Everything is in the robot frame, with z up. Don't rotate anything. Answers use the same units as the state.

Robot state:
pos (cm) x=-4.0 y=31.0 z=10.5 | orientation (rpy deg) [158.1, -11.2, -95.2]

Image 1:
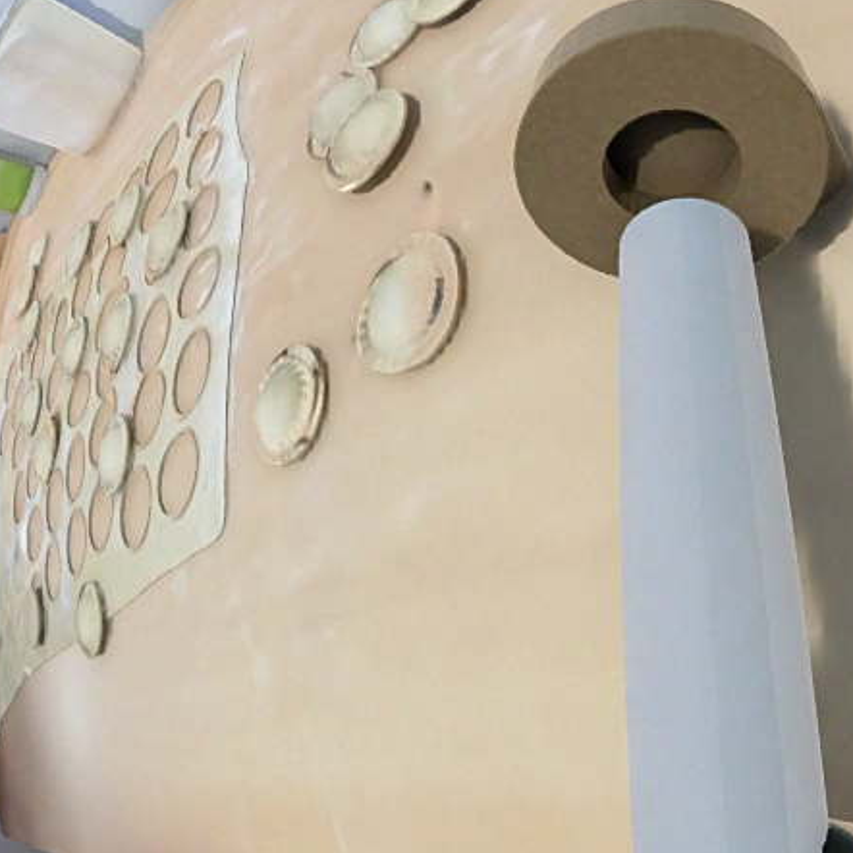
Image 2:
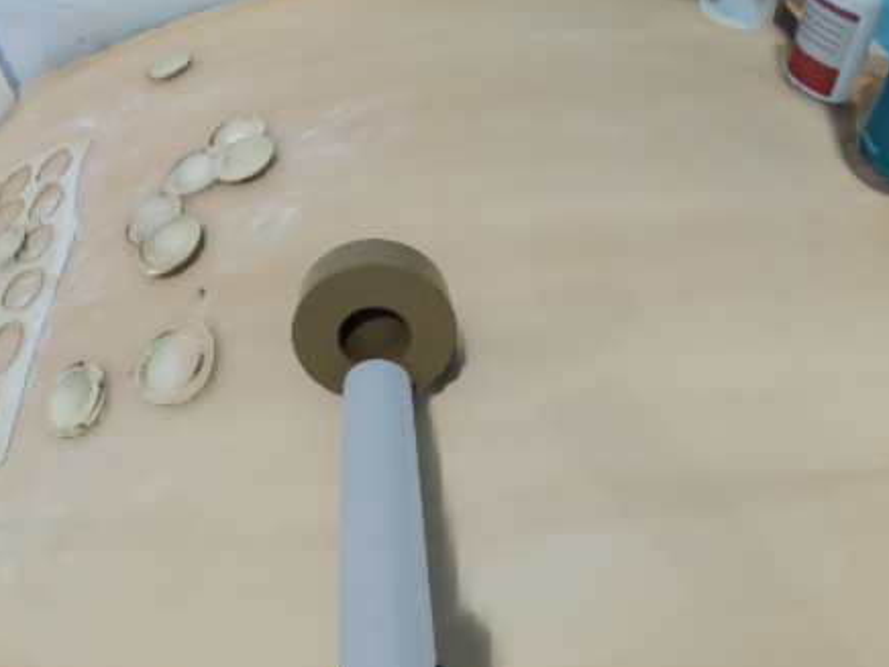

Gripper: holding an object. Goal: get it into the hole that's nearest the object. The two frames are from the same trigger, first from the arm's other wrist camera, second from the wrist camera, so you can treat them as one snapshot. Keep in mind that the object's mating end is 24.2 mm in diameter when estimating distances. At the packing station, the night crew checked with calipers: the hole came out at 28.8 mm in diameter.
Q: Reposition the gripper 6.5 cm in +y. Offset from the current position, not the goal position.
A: x=0.0 y=6.5 z=0.0
